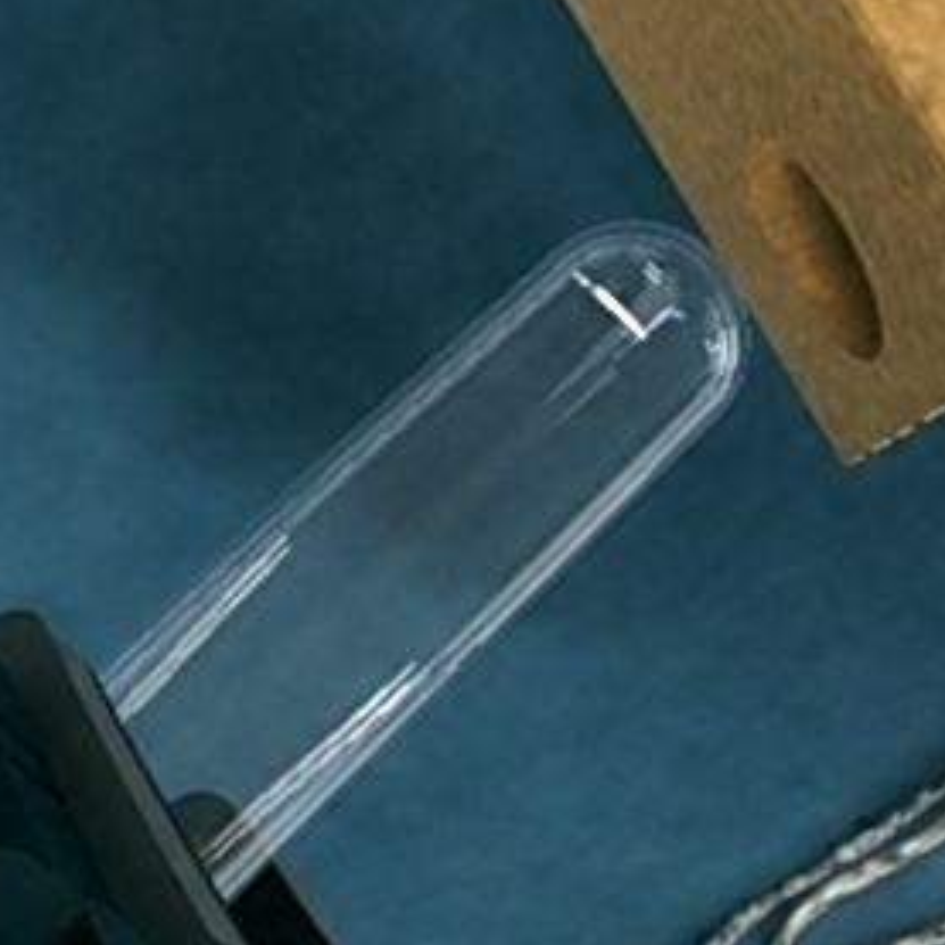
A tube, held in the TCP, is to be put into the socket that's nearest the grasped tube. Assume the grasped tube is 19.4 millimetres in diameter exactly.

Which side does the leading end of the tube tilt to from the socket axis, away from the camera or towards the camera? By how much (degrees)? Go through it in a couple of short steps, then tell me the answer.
If it were straight, the tube would be seen about 77° from end-on
It's seen about 64° from end-on
Its back end leans 77 - 64 = 13° towards the camera, so its leading end points away from the camera
So: away, 13°

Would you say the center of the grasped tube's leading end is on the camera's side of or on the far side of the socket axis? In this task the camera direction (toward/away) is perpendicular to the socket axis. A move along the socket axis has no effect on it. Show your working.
Leading end at (709, 265), socket at (810, 250)
Gap along the axis ≈ 7.1 mm
Pushed straight in, it lands at (778, 228)
Its miss has a component of 17.2 px away from the camera
Scale that way ≈ 3.32 px/mm
Offset = 17.2 / 3.32 = 5.2 mm
So: far side

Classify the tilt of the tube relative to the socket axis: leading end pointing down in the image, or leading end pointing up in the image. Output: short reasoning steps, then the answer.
Leading end at (709, 265)
50 mm back along its center line: (278, 672)
If it were straight, that would be at (201, 546)
The difference has a component of 142.1 px down in the image
At about 12.6 px/mm, that's 142.1 / 12.6 = 11.3 mm
Its back end leans asin(11.3 / 50) = 13° that way, so its leading end points up in the image
So: up

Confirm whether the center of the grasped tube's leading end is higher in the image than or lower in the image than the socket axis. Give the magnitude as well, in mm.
higher, 3.0 mm
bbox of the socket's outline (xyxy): [744, 137, 882, 360]
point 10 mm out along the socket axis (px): (709, 306)
